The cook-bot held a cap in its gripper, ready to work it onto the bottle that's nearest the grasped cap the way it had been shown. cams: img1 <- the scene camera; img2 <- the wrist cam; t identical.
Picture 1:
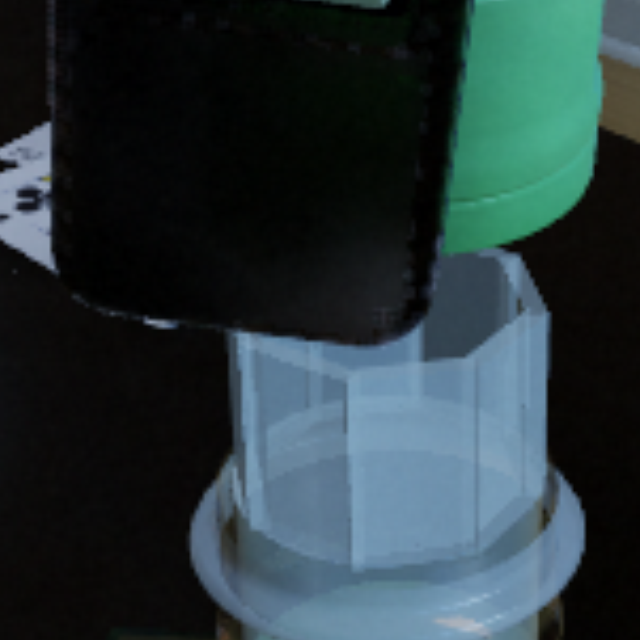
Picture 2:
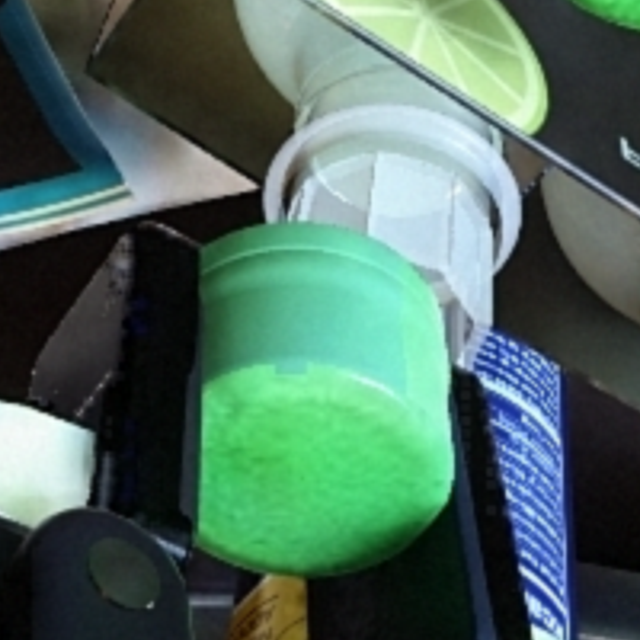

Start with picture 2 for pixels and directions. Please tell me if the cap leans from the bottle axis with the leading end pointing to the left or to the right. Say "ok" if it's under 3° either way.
left

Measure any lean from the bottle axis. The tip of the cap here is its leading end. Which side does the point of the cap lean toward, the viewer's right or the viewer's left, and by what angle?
The viewer's left, 7°

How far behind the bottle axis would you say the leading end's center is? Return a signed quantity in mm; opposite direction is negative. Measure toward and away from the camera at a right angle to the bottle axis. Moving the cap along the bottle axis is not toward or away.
-3.6

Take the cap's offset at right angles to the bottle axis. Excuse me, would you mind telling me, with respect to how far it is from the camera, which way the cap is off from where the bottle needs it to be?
Too near the camera
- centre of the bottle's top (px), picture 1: (384, 298)
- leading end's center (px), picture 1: (396, 149)
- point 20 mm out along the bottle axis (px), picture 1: (378, 1)
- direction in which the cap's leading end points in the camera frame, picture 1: [-0.09, 0.82, 0.57]
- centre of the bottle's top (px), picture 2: (377, 325)
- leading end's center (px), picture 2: (297, 333)
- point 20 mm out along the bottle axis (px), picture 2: (361, 486)
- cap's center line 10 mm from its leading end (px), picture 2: (298, 414)
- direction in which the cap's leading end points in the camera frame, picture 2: [0.08, -0.53, 0.84]
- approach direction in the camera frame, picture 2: [0.19, -0.52, 0.83]
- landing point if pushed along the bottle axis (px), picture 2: (305, 284)
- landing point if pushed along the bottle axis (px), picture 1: (397, 240)

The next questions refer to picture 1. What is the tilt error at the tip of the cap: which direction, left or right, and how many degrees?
Left, 3°
